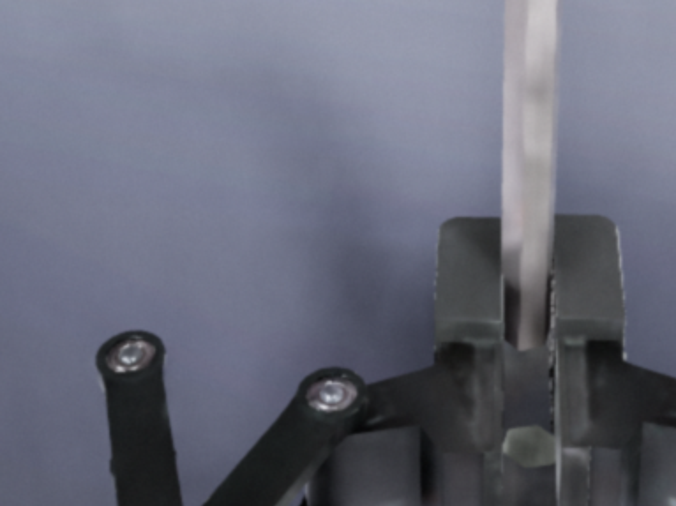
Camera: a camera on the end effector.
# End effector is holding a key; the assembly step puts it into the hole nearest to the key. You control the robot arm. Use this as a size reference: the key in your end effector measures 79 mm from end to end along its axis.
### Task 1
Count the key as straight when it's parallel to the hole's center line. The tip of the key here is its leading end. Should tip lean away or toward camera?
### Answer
toward
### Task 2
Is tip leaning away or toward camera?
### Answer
away
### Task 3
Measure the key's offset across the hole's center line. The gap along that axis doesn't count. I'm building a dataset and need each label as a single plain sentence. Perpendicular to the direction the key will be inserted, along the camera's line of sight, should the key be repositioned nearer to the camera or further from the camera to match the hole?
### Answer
It should be repositioned nearer to the camera.
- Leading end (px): (525, 332)
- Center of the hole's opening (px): (531, 446)
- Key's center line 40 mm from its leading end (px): (531, 78)
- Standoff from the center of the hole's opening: 12.7 mm
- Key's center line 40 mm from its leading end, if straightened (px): (555, 36)
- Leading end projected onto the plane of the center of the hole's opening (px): (516, 416)
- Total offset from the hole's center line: 5.1 mm
